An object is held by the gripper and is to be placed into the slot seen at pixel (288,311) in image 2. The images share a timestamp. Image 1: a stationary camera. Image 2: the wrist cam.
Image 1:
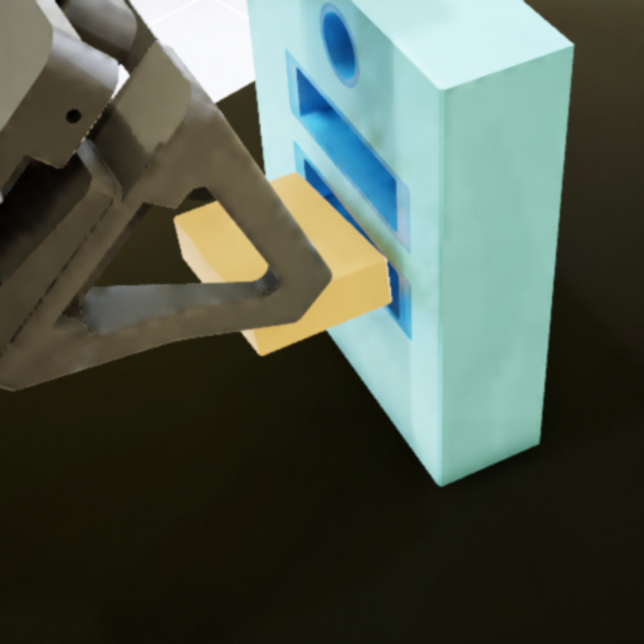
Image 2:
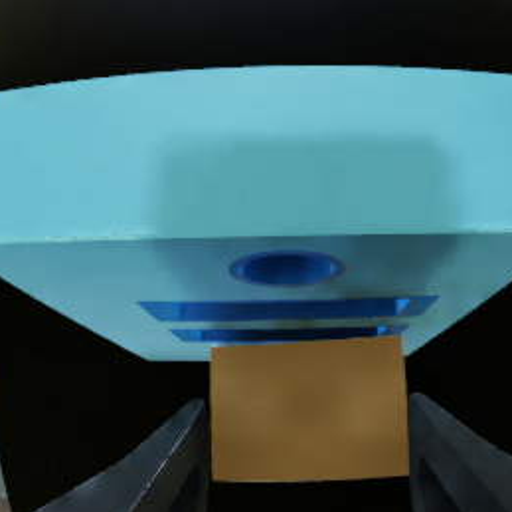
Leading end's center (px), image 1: (342,233)
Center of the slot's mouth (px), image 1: (344,146)
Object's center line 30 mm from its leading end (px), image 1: (229,278)
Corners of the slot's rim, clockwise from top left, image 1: (295,65), (396,180), (397,234), (300,117)
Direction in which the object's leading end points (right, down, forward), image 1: [0.89, -0.36, 0.28]
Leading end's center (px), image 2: (306,345)
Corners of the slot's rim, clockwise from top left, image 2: (164,303), (411,298), (396,315), (181,320)
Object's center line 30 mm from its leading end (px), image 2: (311,462)
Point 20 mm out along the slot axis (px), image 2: (290,404)
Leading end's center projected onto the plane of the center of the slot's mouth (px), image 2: (306,330)
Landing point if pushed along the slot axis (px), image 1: (357,228)
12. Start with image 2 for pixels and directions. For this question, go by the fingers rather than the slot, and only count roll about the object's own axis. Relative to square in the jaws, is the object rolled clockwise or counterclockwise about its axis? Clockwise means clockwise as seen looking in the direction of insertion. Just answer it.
Counterclockwise
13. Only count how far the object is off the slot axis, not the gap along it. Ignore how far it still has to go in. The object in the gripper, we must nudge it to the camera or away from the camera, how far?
To the camera, 22 mm.
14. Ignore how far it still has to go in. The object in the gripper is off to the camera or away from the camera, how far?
Away from the camera, 22 mm.
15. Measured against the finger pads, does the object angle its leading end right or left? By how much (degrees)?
Left, 1°
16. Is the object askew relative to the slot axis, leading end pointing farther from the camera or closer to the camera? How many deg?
Closer, 1°
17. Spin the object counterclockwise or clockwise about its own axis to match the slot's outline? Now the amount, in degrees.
Clockwise, 9°
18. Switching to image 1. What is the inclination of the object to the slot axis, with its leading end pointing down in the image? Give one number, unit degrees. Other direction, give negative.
-1
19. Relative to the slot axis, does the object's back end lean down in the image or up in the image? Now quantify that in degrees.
Down, 1°
